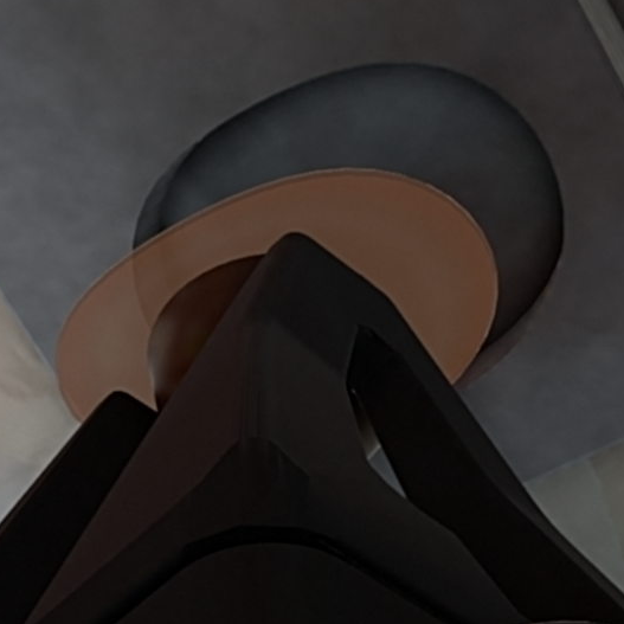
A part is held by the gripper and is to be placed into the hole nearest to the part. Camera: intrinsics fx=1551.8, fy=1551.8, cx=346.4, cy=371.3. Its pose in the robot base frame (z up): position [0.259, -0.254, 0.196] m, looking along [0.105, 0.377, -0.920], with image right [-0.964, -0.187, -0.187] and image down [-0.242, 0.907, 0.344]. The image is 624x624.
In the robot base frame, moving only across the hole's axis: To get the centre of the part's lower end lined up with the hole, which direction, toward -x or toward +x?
-x
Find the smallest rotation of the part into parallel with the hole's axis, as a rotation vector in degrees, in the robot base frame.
[18, 21, 0]
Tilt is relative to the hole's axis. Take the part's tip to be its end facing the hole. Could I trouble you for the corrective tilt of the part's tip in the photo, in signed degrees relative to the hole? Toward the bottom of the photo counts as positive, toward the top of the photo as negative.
+22°
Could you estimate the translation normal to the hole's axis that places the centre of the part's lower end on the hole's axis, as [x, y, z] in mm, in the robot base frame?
[-4.0, -7.5, 0.0]
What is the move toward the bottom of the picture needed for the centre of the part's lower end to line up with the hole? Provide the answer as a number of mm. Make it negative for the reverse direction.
-6.6
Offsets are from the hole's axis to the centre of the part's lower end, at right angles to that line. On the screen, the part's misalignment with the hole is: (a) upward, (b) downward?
(b) downward
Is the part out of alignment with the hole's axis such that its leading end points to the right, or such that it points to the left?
Left
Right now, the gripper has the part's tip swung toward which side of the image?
Left
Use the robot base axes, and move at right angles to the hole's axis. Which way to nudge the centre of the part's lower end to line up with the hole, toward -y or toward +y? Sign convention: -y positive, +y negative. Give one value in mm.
7.5
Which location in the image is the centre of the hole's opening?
(341, 250)
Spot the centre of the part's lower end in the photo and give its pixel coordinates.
(276, 330)
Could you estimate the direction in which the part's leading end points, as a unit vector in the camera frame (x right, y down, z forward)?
[-0.12, -0.67, 0.73]
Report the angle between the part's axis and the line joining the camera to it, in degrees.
41
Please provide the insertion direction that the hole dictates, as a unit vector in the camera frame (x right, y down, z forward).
[0.19, -0.34, 0.92]
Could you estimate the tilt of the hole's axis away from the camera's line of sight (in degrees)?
19
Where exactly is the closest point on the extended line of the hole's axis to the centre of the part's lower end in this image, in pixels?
(324, 275)
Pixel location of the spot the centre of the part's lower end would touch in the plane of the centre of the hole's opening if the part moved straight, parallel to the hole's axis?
(295, 303)
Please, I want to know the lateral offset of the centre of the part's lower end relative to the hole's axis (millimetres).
8.5
